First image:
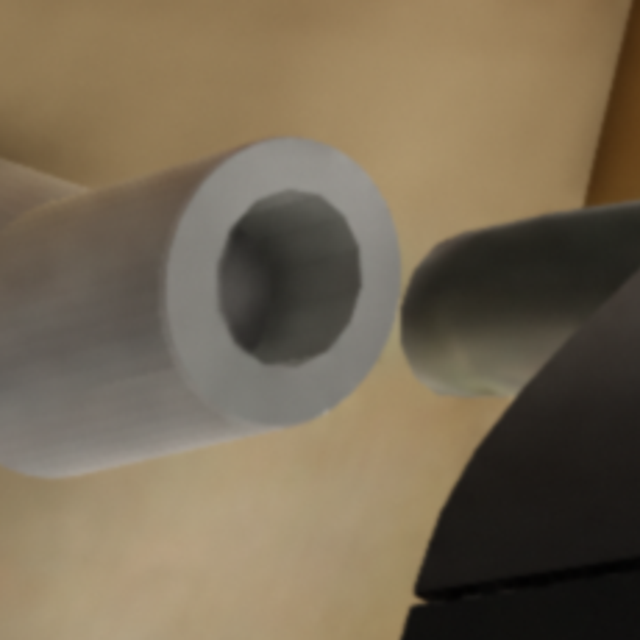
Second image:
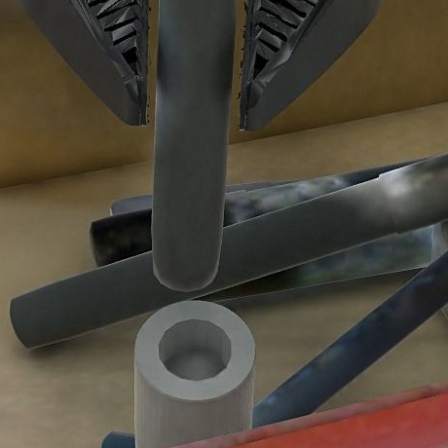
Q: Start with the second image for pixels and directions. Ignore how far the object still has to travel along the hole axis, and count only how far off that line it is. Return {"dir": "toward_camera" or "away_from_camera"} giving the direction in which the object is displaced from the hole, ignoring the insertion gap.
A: {"dir": "away_from_camera"}

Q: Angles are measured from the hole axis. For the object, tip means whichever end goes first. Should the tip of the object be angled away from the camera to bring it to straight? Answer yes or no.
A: yes

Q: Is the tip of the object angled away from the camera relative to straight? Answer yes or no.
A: no

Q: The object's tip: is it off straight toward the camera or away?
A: Toward, by 6°.

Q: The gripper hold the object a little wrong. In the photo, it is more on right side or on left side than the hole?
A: Left side
